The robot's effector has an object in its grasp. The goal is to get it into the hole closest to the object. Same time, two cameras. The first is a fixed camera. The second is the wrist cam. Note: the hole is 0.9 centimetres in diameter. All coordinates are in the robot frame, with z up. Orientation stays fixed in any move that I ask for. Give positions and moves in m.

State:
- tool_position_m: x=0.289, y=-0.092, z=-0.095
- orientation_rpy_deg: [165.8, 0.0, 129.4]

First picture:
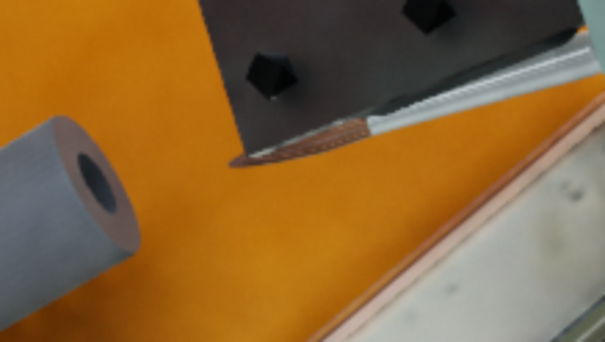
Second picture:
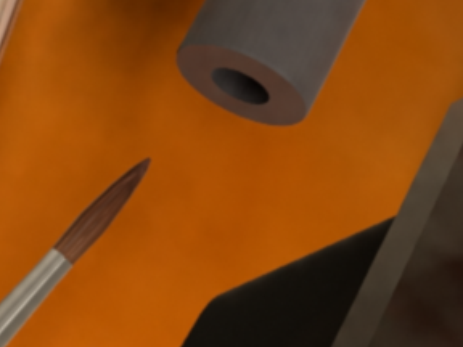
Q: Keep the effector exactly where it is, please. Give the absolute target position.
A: x=0.289, y=-0.092, z=-0.095
